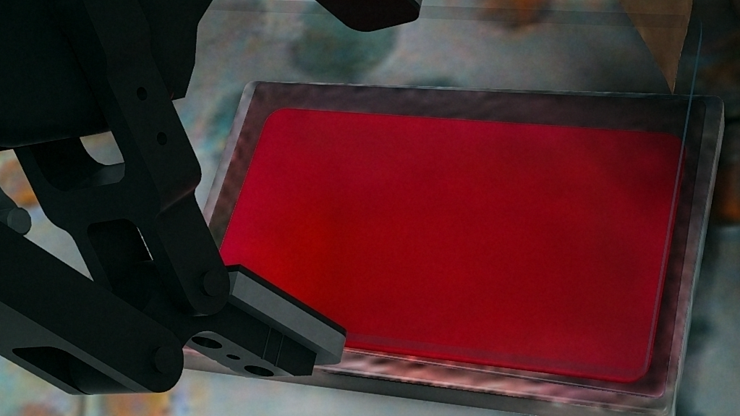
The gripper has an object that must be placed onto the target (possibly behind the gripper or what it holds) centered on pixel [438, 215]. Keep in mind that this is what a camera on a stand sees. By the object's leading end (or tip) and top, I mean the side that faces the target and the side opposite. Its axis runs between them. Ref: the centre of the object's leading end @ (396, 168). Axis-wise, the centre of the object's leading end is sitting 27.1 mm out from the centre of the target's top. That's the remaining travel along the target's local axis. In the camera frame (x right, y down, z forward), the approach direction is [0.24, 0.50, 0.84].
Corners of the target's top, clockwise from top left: (257, 69), (709, 99), (663, 396), (170, 329)
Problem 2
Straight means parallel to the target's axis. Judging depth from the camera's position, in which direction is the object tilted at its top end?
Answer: Toward the camera's position
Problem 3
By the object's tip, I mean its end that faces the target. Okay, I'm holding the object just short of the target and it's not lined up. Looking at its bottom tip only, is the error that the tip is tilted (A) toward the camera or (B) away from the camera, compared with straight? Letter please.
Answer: B
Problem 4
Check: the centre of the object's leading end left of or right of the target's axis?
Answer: Left
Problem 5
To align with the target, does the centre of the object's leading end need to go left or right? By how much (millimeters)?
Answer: Right, 4.8 mm
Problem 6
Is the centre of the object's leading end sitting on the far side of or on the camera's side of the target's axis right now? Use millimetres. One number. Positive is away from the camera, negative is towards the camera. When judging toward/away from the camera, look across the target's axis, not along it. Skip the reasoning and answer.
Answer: -0.9
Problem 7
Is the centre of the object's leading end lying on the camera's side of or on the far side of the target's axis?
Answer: Camera's side
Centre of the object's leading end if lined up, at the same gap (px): (414, 157)
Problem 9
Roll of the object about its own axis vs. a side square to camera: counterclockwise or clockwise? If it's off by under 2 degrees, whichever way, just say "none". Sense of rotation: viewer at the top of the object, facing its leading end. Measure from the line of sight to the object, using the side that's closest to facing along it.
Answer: Clockwise
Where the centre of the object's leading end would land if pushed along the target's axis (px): (420, 225)
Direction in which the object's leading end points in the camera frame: [0.21, 0.43, 0.88]
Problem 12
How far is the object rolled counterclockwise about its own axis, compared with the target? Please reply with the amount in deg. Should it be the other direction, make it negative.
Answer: 1
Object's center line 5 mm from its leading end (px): (392, 158)
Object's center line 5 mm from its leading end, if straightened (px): (391, 157)
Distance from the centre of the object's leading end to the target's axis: 4.9 mm
